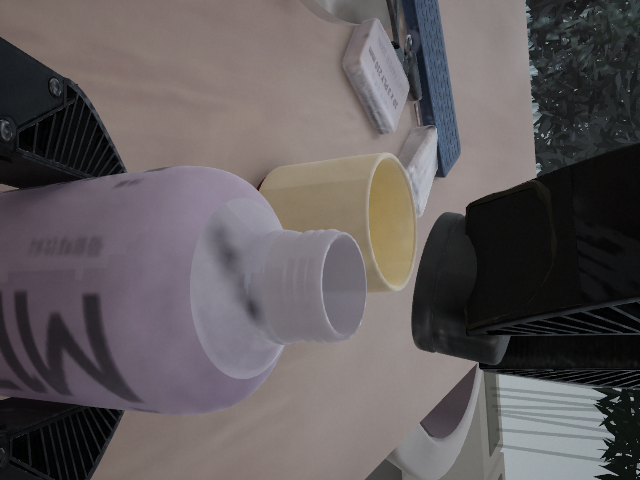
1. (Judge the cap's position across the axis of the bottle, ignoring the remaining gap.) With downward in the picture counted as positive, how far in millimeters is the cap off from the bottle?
-1 mm

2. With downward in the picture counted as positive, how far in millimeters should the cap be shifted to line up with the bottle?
+1 mm

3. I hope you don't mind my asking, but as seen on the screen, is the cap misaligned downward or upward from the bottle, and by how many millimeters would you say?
Upward, 1 mm

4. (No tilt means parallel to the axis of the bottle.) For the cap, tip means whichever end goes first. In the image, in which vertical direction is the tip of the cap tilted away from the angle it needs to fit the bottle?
Up

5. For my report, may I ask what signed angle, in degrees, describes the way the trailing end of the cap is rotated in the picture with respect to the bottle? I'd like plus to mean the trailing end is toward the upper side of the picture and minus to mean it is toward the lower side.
-13°

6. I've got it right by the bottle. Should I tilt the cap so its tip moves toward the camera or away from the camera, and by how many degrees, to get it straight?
Tip away from the camera, 4°

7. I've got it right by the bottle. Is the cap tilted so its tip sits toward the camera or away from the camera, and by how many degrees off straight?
Tip toward the camera, 4°

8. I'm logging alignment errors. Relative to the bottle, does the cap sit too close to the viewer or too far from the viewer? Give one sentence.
It sits too far from the viewer.

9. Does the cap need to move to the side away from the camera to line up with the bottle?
No
